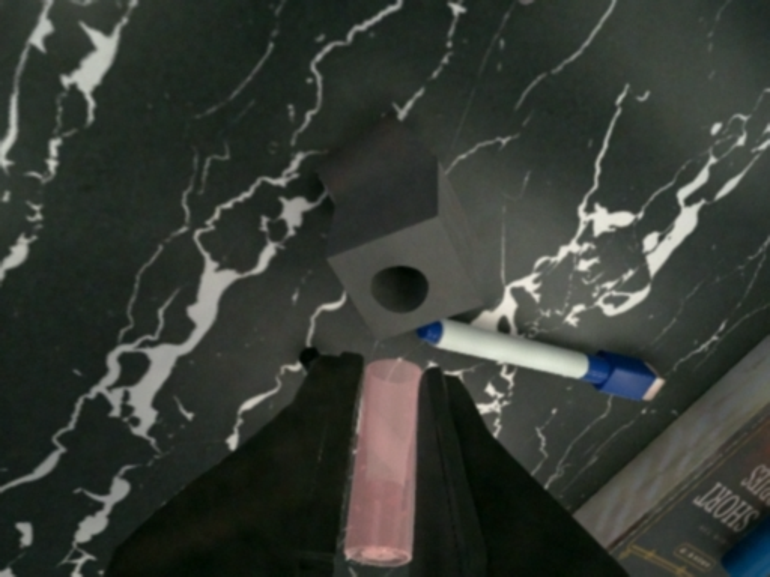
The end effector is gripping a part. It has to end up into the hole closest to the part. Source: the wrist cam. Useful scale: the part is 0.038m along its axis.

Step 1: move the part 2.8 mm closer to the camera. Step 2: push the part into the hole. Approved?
No. Tilt the part's tail end 21.6° closer to the camera, pivoting on its leading end. Then make that move, and guide it straight in.
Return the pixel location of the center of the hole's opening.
(399, 289)
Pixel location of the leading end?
(394, 371)
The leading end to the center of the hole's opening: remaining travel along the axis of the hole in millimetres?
25.7 mm
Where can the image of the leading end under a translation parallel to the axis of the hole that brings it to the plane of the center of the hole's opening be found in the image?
(399, 298)
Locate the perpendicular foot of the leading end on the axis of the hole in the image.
(395, 361)
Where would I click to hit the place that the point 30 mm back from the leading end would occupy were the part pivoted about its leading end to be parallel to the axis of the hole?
(387, 481)
